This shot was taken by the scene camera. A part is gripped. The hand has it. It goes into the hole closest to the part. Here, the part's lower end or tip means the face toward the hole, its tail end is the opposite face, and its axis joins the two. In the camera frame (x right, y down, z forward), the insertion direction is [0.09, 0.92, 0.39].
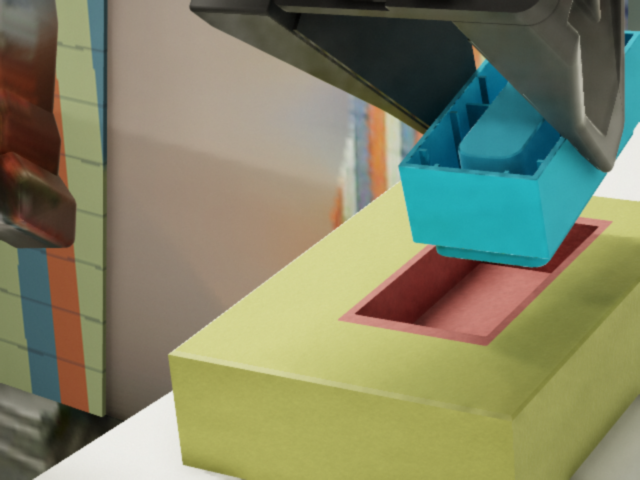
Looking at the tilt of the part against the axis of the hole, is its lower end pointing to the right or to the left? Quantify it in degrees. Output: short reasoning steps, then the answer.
Lower end at (538, 190)
20 mm back along its center line: (526, 113)
If it were straight, that would be at (534, 105)
The difference has a component of 8.9 px to the left
At about 4.6 px/mm, that's 8.9 / 4.6 = 1.9 mm
Its tail end leans asin(1.9 / 20) = 5° that way, so its lower end points to the right
=> right, 5 deg

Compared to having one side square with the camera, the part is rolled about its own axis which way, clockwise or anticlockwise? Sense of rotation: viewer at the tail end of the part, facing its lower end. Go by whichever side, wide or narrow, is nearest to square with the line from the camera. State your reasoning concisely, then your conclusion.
Across its lower end, its midline runs from (484, 184) to (593, 195)
Square to the camera, that would run from (480, 199) to (597, 181)
So it's rolled about 27° clockwise
=> clockwise

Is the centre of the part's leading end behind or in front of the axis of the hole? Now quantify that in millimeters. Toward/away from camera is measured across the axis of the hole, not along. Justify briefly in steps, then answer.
Lower end at (538, 190), hole at (481, 268)
Gap along the axis ≈ 22.6 mm
Pushed straight in, it lands at (542, 281)
Its miss has a component of 16.1 px toward the viewer
Scale that way ≈ 1.78 px/mm
Offset = 16.1 / 1.78 = 9.0 mm
=> in front, 9.0 mm

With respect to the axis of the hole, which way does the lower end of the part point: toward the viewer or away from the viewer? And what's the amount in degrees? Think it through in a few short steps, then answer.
If it were straight, the part would be seen about 68° from end-on
It's seen about 58° from end-on
Its tail end leans 68 - 58 = 10° toward the viewer, so its lower end points away from the viewer
=> away, 10 deg
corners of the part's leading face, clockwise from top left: (532, 120), (637, 128), (544, 270), (431, 256)
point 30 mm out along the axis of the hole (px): (475, 148)
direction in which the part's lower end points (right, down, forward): [0.19, 0.83, 0.53]
